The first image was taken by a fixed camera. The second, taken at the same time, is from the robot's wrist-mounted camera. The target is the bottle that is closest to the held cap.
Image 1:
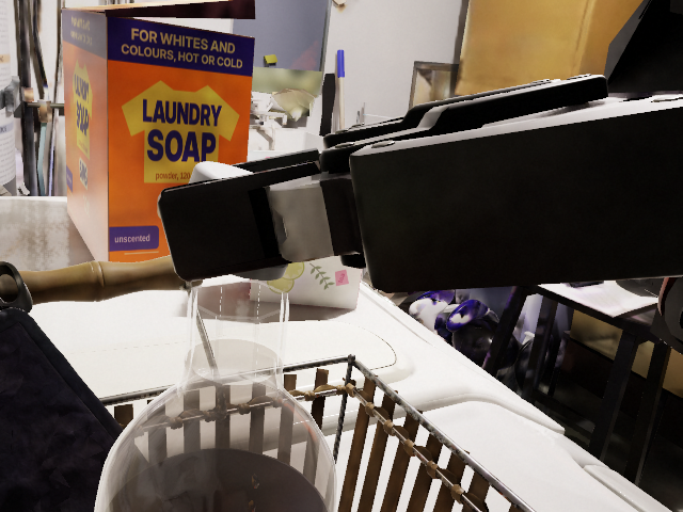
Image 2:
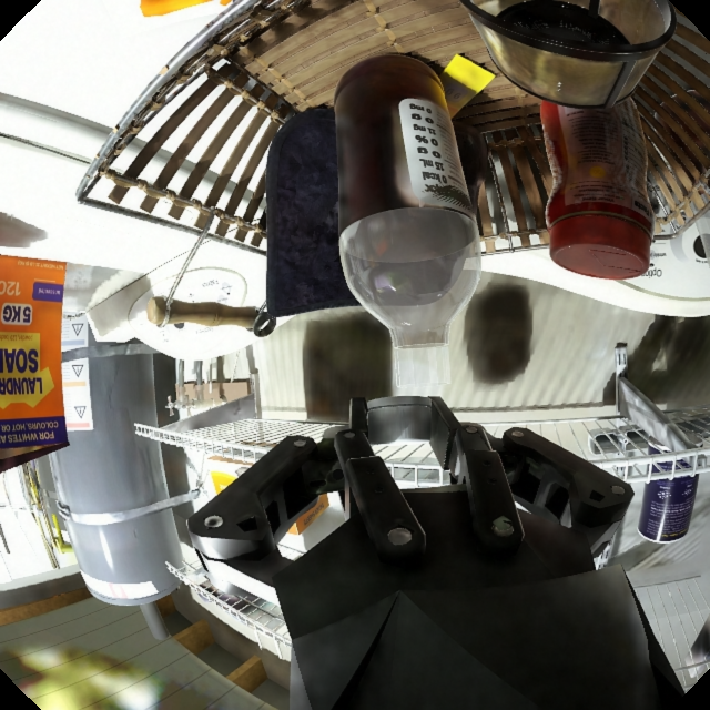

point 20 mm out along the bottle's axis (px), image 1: (244, 222)
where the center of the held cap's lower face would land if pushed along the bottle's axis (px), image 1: (226, 279)
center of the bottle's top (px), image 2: (423, 384)
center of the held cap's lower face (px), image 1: (228, 254)
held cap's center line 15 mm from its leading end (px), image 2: (400, 432)
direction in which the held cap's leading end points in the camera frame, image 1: [-0.38, 0.89, 0.24]
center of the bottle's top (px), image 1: (239, 297)

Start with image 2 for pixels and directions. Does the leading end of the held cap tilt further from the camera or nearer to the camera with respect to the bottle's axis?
further
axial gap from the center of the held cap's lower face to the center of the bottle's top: 7.4 mm
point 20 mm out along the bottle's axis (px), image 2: (425, 426)
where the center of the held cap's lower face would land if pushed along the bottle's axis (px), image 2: (398, 386)
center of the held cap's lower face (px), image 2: (398, 401)

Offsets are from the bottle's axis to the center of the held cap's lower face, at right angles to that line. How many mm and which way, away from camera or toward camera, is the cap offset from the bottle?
2.9 mm away from the camera.

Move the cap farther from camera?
No

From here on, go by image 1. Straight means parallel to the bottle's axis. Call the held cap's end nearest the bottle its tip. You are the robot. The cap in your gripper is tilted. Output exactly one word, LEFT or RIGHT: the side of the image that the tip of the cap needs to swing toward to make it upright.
RIGHT

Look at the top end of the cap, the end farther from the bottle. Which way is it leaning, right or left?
Right

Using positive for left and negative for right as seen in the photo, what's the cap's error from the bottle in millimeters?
+3.6 mm

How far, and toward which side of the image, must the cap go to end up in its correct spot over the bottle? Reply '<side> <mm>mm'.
right 3.6mm
